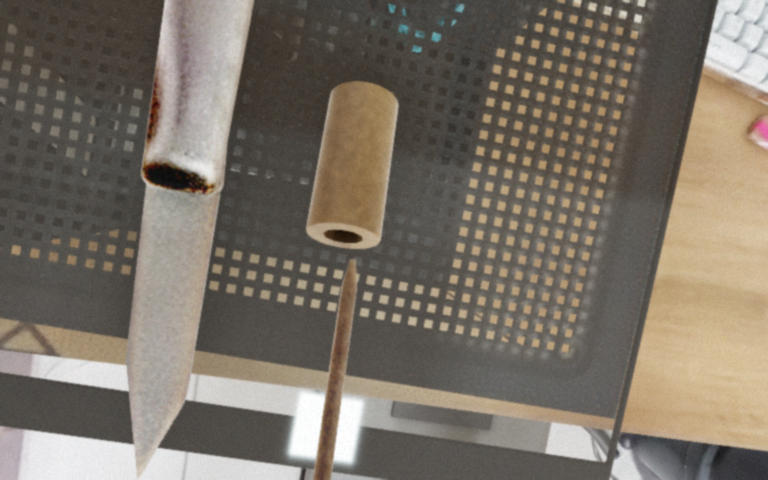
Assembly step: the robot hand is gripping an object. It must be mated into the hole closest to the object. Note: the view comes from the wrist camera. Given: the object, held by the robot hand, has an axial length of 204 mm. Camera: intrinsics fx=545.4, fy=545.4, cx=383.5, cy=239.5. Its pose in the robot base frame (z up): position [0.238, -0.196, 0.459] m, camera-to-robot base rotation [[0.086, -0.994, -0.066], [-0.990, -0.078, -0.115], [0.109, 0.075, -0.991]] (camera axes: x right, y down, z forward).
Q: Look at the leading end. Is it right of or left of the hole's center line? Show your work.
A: Leading end at x=353, y=260, hole at x=343, y=236
Gap along the axis ≈ 2.1 mm
Pushed straight in, it lands at x=354, y=252
Its miss has a component of 13.3 px right
Scale that way ≈ 3.79 px/mm
Offset = 13.3 / 3.79 = 3.5 mm
Answer: right
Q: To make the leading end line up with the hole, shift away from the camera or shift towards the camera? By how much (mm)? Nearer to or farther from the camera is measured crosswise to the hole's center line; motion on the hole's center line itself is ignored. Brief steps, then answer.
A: Leading end at x=353, y=260, hole at x=343, y=236
Gap along the axis ≈ 2.1 mm
Pushed straight in, it lands at x=354, y=252
Its miss has a component of 14.3 px away from the camera
Scale that way ≈ 1.17 px/mm
Offset = 14.3 / 1.17 = 12.2 mm
Answer: 12.2 mm towards
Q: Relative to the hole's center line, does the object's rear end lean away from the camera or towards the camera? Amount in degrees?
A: 7° towards
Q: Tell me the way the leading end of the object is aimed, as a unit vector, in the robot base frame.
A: [0.87, -0.09, -0.49]
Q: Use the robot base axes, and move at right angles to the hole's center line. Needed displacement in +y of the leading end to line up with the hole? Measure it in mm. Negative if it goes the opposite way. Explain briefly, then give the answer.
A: Move right ≈ -3.5 mm, along [-0.07, -1.00, 0.06]
Move away from the camera ≈ -12.3 mm, along [-0.38, -0.03, -0.92]
y: -3.5 × -1.0 + -12.3 × -0.03 = 3.9 mm
Answer: 3.9
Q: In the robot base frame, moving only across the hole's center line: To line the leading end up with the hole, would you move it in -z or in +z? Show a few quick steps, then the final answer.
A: Move right ≈ -3.5 mm, along [-0.07, -1.00, 0.06]
Move away from the camera ≈ -12.3 mm, along [-0.38, -0.03, -0.92]
z: -3.5 × 0.06 + -12.3 × -0.92 = 11.1 mm
Answer: +z
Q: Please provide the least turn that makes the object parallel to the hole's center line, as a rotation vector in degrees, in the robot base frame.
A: [0, -7, 1]
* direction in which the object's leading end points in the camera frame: [0.11, -0.89, 0.44]
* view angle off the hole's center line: 71°
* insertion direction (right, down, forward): [0.12, -0.94, 0.33]
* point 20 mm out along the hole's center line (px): x=330, y=314
